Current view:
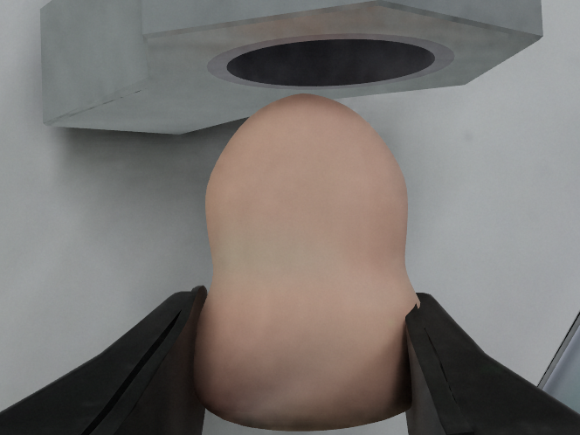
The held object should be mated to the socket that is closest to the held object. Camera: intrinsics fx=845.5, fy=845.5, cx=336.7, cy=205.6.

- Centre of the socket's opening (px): (330, 65)
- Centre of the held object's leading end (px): (302, 93)
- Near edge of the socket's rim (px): (331, 39)
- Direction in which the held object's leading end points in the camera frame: [-0.05, -1.00, 0.06]
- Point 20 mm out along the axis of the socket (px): (335, 176)
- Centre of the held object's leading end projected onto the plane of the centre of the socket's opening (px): (300, 58)
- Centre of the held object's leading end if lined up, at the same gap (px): (332, 99)
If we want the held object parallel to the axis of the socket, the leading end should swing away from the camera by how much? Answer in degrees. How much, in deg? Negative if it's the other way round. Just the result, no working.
0
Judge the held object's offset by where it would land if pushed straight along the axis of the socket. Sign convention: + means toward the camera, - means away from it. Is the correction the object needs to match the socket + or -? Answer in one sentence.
The correction is -.
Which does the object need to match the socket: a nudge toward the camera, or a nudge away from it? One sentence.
It needs a nudge away from the camera.
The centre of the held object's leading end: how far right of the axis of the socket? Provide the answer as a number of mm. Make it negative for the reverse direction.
-5
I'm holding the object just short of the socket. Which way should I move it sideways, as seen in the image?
Right.
